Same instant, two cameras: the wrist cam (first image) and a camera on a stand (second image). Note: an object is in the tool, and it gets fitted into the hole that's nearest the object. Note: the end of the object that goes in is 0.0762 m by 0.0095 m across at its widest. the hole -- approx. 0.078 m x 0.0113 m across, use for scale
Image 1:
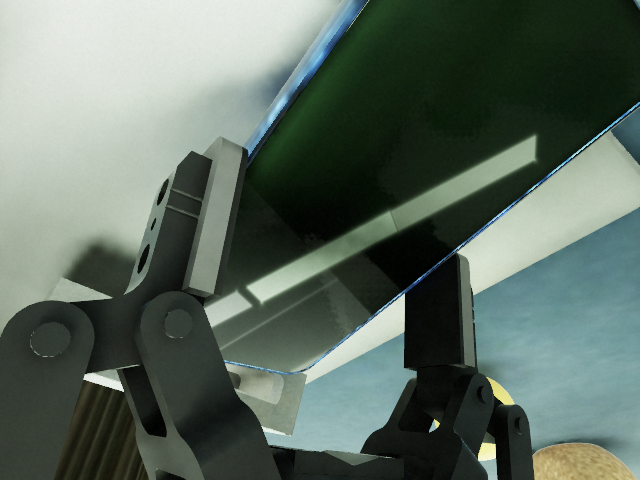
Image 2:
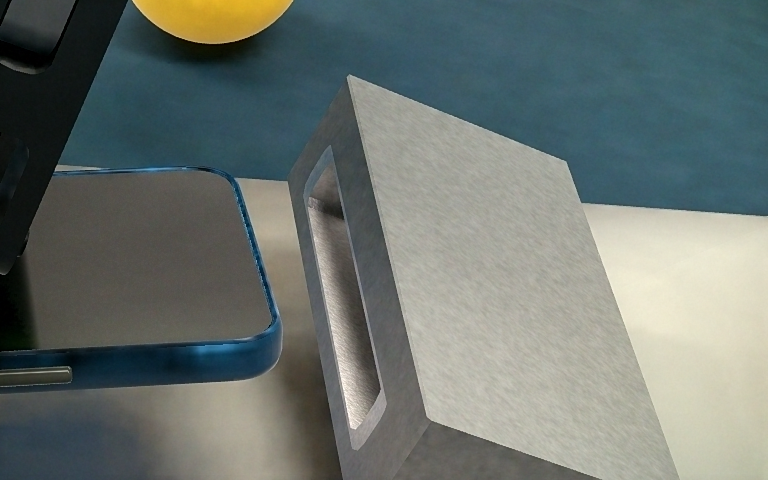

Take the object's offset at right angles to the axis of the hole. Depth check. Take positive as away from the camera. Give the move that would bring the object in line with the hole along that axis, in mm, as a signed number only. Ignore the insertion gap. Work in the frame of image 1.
-4
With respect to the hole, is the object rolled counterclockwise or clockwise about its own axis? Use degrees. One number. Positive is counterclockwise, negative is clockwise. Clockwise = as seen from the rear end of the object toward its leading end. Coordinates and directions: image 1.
9
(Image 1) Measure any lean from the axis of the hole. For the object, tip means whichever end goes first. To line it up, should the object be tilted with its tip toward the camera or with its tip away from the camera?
Tilt it 9° with its tip away from the camera.
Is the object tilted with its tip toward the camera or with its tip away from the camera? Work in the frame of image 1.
It's tilted 9° with its tip toward the camera.
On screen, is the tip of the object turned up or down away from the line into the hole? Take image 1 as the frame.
down
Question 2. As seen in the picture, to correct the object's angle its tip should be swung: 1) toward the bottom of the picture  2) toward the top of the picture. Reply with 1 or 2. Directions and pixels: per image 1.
2
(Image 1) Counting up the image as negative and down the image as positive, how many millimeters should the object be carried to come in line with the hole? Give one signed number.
+1 mm
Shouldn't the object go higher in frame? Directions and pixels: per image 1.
No
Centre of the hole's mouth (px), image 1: [194, 359]
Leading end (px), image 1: [219, 353]
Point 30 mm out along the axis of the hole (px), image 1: [224, 355]
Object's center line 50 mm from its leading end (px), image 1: [289, 281]
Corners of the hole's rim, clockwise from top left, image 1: [107, 310], [275, 375], [268, 400], [93, 339]
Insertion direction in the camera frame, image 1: [-0.58, 0.26, 0.77]
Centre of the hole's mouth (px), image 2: [341, 289]
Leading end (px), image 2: [260, 263]
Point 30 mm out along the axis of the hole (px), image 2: [204, 239]
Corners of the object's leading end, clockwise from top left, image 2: [238, 171], [287, 325], [286, 367], [237, 210]
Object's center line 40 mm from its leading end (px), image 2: [54, 273]
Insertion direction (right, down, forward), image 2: [0.87, 0.33, 0.37]
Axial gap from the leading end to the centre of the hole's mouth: 16 mm
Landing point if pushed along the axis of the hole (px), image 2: [332, 289]
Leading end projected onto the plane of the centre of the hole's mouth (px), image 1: [204, 355]
